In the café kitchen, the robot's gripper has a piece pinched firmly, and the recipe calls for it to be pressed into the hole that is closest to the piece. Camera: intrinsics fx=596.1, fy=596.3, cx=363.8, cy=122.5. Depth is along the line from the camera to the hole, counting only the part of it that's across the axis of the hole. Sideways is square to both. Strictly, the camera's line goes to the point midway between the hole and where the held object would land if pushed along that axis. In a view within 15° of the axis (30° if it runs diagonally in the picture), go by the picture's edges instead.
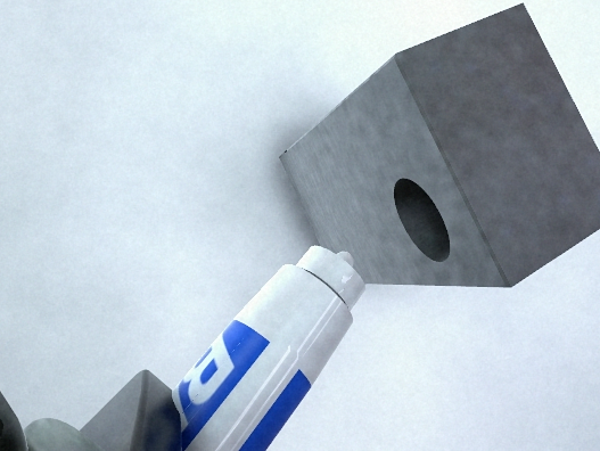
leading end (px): [349, 254]
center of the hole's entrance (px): [420, 220]
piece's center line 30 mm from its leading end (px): [238, 396]
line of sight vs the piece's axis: 70°
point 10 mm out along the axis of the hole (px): [379, 242]
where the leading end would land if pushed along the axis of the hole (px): [426, 212]
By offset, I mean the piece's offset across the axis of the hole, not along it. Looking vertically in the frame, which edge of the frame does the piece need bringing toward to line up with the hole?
The bottom edge
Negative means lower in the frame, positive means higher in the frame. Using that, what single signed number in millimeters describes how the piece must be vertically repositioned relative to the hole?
-0.8 mm
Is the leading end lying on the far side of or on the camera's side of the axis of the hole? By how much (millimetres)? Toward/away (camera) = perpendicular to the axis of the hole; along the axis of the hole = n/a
camera's side, 4.1 mm
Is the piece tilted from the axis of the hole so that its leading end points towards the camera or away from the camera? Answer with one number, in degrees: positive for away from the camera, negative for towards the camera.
4
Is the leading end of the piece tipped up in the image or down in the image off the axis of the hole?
up
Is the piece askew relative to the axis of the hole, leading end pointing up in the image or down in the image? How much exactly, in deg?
up, 22°
